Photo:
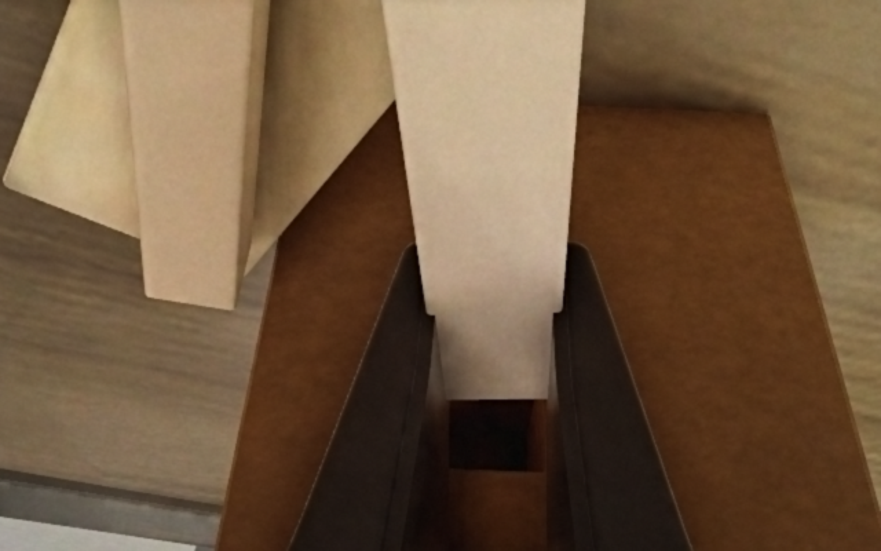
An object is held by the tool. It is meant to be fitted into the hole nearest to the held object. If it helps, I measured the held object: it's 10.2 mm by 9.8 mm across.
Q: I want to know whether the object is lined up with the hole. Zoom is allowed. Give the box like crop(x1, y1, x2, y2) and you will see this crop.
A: crop(220, 1, 770, 551)
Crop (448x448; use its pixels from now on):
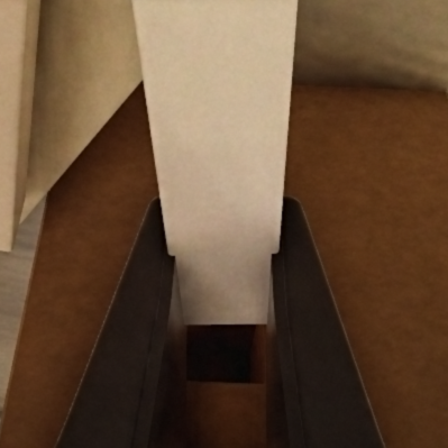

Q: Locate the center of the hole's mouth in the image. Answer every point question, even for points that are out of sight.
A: (211, 333)

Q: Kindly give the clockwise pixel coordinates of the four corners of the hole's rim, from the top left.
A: (161, 287), (262, 292), (266, 384), (154, 379)

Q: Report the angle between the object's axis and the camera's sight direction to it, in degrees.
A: 32°

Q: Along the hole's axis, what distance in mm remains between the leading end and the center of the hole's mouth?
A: 14.6 mm

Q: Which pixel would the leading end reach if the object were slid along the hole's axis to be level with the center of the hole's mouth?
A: (217, 347)

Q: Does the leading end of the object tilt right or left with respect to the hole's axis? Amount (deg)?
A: Right, 5°

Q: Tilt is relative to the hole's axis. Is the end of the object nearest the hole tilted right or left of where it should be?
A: right

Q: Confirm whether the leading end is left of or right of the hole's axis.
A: Right

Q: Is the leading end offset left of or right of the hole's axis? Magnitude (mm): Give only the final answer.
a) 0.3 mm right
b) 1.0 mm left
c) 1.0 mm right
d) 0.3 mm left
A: c

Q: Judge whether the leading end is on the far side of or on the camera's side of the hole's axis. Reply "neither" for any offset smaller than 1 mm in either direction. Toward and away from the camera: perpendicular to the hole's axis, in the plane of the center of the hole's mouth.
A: Camera's side

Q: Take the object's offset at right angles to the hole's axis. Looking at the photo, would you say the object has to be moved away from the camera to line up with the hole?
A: Yes
